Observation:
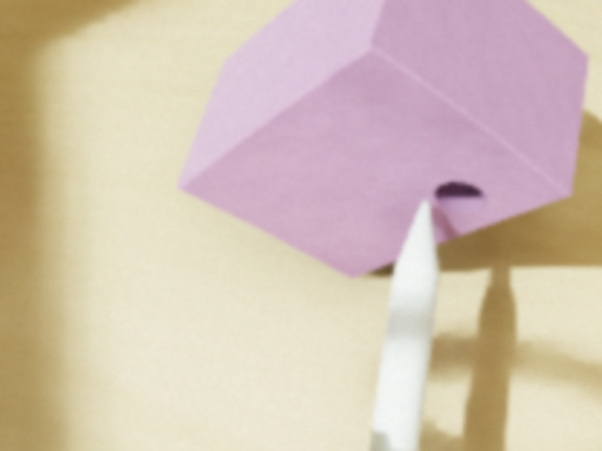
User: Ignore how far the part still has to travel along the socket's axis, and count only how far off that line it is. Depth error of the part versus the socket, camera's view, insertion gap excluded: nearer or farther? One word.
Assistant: farther
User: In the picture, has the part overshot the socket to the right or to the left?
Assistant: It has overshot to the left.
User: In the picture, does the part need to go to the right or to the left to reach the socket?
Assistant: It needs to go to the right.
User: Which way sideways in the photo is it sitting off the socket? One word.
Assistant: left
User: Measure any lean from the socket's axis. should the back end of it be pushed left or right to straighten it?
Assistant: left
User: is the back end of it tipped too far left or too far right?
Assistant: right
